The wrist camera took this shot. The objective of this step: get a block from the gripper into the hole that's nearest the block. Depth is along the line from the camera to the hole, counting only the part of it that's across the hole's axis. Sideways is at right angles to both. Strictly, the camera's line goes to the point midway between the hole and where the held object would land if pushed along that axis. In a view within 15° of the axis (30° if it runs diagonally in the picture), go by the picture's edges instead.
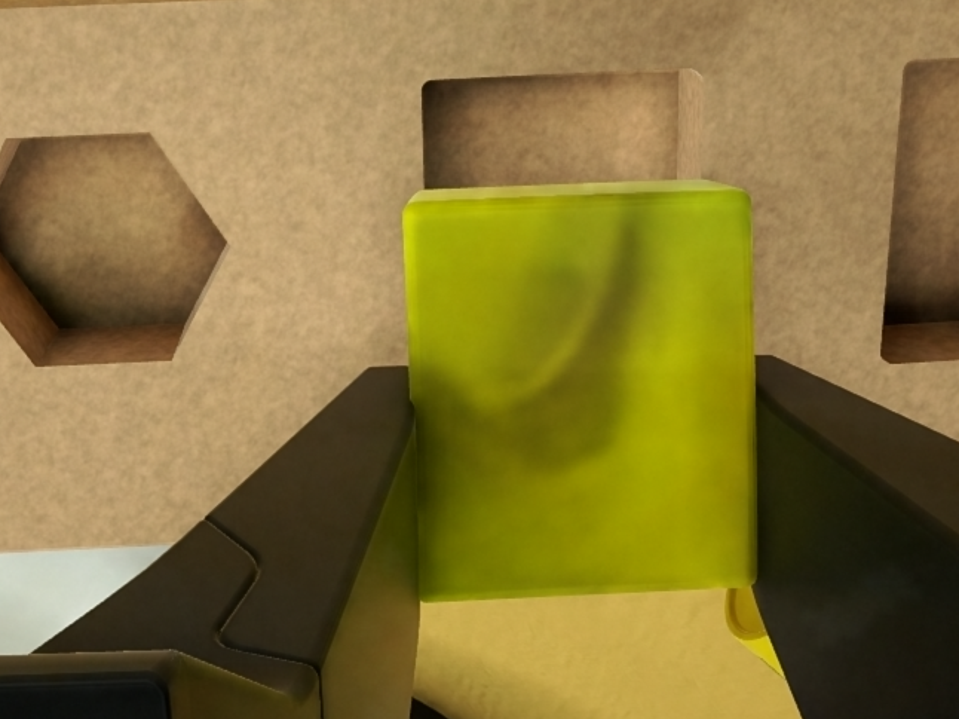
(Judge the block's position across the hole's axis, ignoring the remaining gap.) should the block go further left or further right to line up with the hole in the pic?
further right
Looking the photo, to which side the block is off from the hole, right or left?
Left
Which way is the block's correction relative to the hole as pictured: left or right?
Right
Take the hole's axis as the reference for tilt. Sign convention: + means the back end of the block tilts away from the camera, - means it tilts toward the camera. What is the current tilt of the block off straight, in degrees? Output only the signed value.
-10.6
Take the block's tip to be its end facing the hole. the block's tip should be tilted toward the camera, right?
yes
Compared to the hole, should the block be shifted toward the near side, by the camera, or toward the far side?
Toward the near side, 4.4 mm.
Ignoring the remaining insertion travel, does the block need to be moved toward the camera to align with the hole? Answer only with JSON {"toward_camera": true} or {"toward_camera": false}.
{"toward_camera": true}
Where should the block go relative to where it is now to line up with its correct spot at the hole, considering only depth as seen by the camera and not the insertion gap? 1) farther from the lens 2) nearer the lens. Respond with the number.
2
